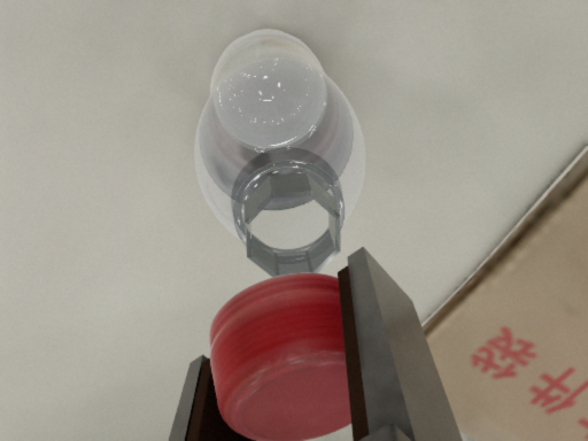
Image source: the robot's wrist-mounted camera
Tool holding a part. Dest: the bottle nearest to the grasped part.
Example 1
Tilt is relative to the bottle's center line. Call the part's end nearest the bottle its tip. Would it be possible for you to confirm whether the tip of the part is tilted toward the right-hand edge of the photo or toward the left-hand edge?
It is tilted toward the left-hand edge.

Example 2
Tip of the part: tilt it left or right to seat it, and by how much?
Right by 5.1°

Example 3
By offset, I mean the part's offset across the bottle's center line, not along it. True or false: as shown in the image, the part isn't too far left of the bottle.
False

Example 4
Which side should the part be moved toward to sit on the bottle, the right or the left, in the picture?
right

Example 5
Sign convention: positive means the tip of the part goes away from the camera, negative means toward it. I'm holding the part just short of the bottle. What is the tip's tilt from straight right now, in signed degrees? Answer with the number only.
-21.6

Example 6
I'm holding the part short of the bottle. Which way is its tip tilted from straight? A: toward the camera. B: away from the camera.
A
